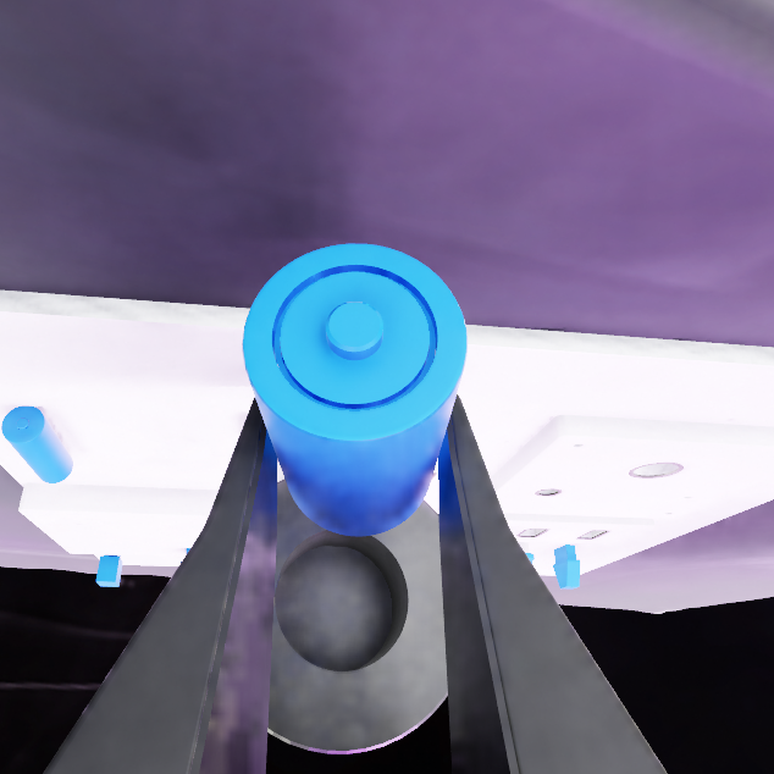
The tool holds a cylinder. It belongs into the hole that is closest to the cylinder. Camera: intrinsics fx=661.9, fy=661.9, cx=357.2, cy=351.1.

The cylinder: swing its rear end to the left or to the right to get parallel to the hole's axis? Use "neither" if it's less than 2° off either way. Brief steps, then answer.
Leading end at [358, 462]
50 mm back along its center line: [355, 358]
If it were straight, that would be at [404, 359]
The difference has a component of 48.3 px to the left
At about 6.4 px/mm, that's 48.3 / 6.4 = 7.5 mm
Its rear end leans asin(7.5 / 50) = 9° that way, so its leading end points to the right
Answer: Right
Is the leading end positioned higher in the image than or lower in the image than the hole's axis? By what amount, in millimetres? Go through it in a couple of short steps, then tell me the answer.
Leading end at [358, 462], hole at [342, 596]
Gap along the axis ≈ 36.5 mm
Pushed straight in, it lands at [339, 505]
Its miss has a component of 90.6 px toward the top of the picture
Scale that way ≈ 3.92 px/mm
Offset = 90.6 / 3.92 = 23.1 mm
Answer: Higher, 23.1 mm
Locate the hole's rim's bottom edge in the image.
[341, 671]
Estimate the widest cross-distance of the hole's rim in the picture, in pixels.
143 px
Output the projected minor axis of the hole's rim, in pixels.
133 px
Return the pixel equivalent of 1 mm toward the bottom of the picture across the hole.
4.2
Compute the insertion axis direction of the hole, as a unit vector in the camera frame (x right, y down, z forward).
[-0.14, 0.46, 0.87]
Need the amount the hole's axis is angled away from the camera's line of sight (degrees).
10°
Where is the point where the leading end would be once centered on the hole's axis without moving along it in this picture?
[364, 571]
